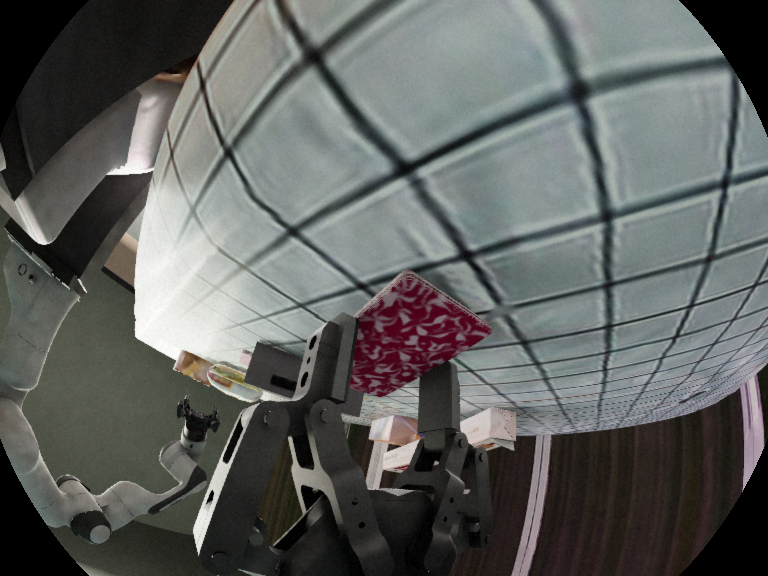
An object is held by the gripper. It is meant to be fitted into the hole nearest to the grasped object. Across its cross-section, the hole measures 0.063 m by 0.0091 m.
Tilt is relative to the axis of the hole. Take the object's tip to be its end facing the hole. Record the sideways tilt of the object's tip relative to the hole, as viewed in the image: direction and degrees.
Left, 13°
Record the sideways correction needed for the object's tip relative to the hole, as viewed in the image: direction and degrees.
Right, 13°
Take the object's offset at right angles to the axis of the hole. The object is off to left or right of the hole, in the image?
Right
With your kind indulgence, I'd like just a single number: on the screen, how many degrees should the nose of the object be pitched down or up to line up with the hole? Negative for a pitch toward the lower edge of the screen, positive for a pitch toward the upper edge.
+16°
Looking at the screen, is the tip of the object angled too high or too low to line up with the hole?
Too low
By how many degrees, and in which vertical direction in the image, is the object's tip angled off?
16° down
